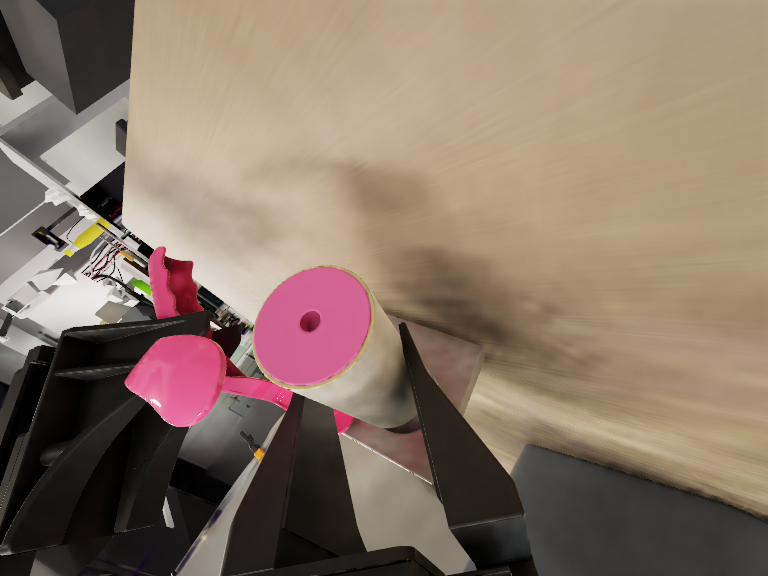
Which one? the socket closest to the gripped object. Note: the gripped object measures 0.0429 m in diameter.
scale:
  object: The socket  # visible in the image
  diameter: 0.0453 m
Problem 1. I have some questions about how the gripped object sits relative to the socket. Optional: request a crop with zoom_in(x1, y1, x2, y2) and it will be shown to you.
zoom_in(260, 240, 540, 520)
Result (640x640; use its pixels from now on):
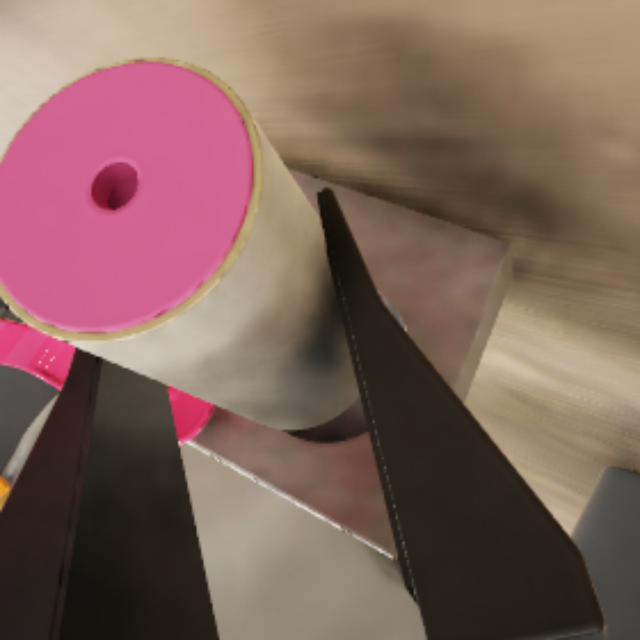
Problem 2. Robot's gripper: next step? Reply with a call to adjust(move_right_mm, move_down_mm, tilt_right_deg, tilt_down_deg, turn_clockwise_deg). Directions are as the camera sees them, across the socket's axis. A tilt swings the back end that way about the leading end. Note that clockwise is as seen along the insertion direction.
adjust(3.3, -2.9, 1, -6, 0)
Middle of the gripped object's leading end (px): x=294, y=337
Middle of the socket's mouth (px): x=327, y=354
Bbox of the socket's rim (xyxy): [247, 276, 410, 442]
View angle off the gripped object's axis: 19.0 degrees
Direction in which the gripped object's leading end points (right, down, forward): [0.27, 0.46, 0.85]
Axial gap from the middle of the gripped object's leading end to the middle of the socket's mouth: 24.0 mm
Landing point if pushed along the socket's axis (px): x=315, y=366
